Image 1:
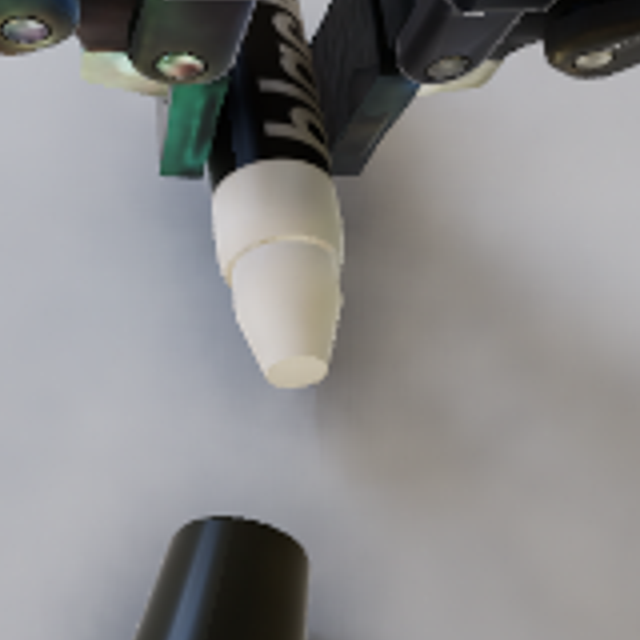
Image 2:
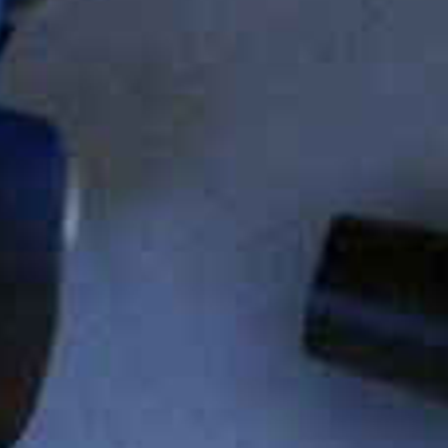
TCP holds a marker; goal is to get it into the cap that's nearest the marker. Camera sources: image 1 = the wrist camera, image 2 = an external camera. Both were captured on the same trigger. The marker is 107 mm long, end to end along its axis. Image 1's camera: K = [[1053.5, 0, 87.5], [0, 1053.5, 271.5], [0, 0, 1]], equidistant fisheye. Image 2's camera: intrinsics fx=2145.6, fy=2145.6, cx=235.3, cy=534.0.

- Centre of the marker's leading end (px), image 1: (296, 372)
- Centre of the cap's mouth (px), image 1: (240, 555)
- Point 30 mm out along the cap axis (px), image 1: (278, 359)
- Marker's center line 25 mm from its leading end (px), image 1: (276, 219)
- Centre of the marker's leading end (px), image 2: (77, 203)
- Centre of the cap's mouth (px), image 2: (319, 285)
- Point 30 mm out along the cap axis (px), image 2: (53, 221)
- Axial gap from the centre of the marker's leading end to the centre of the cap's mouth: 28.0 mm
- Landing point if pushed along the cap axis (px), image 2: (325, 262)
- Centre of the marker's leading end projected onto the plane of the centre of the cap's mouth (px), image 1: (263, 557)

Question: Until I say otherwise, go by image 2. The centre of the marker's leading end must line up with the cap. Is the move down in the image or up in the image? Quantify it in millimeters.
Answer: 2.5 mm down

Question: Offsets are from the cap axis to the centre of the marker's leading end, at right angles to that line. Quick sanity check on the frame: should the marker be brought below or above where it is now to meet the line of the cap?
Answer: Below

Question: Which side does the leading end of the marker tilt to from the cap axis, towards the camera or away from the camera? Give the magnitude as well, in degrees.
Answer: 16° away

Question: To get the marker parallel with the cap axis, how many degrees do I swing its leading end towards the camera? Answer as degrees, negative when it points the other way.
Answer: 16
